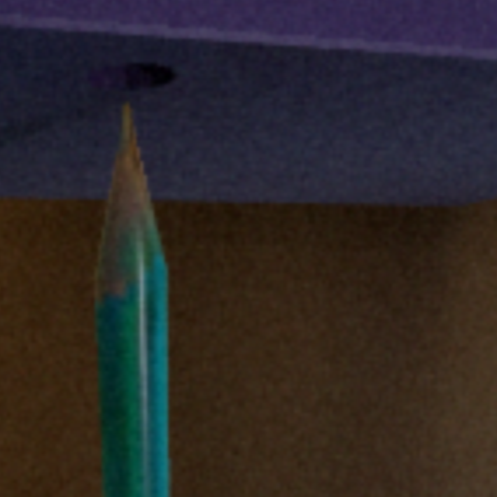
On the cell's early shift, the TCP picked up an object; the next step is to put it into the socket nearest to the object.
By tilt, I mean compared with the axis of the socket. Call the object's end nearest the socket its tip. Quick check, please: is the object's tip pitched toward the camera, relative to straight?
Yes
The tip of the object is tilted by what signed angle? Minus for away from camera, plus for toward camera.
+14°
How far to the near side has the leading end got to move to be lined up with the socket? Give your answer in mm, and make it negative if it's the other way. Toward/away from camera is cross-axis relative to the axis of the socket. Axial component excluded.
4.7
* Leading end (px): (126, 103)
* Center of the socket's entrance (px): (130, 77)
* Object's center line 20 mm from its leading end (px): (132, 340)
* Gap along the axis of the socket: 0.9 mm
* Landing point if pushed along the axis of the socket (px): (126, 91)
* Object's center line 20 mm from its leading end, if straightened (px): (131, 347)
